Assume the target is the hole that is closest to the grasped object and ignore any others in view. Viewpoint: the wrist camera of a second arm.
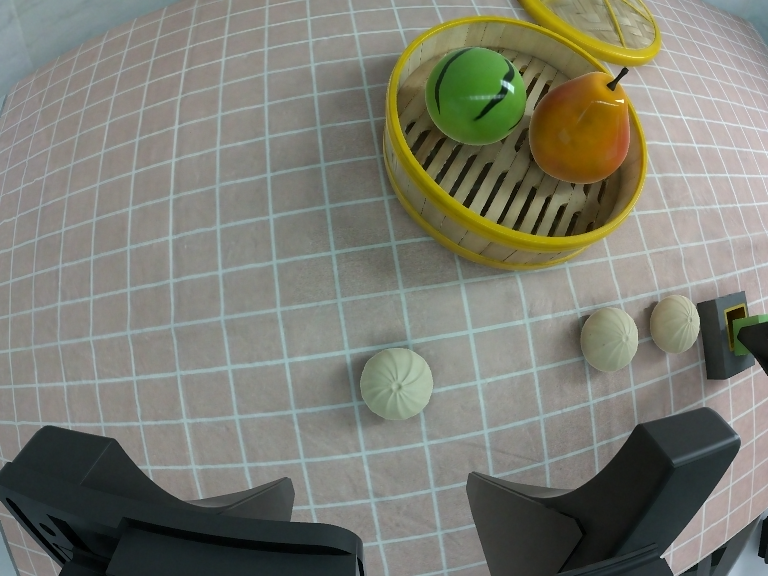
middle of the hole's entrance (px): (738,326)
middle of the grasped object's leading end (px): (741,336)
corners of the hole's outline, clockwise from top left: (726,312), (743,306), (748,340), (731,348)
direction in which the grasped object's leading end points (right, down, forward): [-0.07, 0.18, 0.98]
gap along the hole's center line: 2.3 mm
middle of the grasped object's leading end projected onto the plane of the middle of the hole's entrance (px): (740,337)

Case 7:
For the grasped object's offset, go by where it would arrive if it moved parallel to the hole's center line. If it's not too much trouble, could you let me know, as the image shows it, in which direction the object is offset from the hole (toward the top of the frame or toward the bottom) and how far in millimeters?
Toward the bottom of the frame, 10.5 mm

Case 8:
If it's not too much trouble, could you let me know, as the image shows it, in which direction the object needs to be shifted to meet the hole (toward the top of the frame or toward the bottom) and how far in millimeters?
Toward the top of the frame, 10.5 mm

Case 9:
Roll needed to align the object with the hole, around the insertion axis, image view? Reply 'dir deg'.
ccw 8

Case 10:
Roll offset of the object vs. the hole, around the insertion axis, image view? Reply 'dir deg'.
cw 8

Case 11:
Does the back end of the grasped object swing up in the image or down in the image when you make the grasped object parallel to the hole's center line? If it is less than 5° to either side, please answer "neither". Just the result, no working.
neither

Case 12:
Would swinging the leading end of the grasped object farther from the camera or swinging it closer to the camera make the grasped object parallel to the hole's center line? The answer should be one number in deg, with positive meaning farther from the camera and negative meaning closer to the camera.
3

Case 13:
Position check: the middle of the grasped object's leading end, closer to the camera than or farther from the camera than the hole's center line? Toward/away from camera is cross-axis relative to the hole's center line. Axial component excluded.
farther
